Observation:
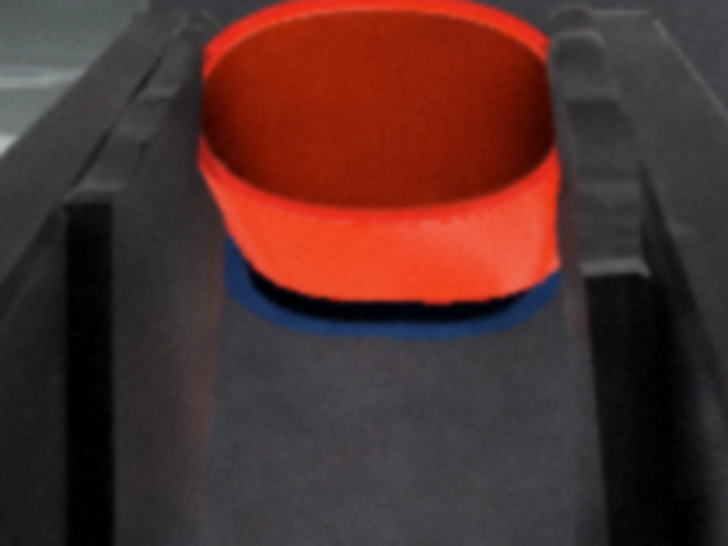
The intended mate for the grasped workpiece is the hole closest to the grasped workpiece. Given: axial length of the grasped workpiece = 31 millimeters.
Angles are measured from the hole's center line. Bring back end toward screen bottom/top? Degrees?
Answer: Toward screen bottom, 4°
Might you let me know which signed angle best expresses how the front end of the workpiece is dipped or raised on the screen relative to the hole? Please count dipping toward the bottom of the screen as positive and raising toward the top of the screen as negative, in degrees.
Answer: +4°
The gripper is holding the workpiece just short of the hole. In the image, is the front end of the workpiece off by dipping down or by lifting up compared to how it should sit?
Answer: down
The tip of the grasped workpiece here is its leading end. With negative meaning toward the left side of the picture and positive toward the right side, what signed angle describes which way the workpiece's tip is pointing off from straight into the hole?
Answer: +5°
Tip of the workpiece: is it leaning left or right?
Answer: Right.
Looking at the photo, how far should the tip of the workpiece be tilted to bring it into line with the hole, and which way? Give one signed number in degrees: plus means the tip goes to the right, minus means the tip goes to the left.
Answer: -5°
